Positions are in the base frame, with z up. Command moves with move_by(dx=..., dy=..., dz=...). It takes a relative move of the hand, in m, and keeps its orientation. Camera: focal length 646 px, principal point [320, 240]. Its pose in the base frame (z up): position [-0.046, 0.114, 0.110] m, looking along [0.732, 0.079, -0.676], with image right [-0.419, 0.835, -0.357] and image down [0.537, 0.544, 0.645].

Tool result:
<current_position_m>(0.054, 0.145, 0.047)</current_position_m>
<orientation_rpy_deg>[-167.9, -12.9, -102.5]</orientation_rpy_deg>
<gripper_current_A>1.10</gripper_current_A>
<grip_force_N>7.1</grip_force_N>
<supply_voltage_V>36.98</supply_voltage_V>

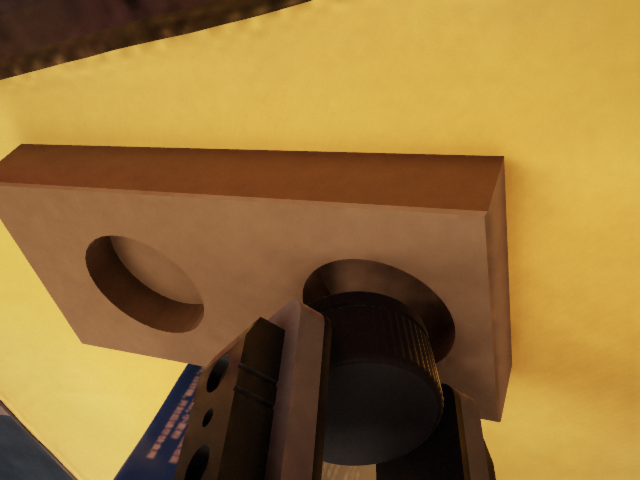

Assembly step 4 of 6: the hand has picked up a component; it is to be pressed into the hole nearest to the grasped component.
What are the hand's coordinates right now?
(0.054, 0.145, 0.047)

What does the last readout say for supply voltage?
36.98 V
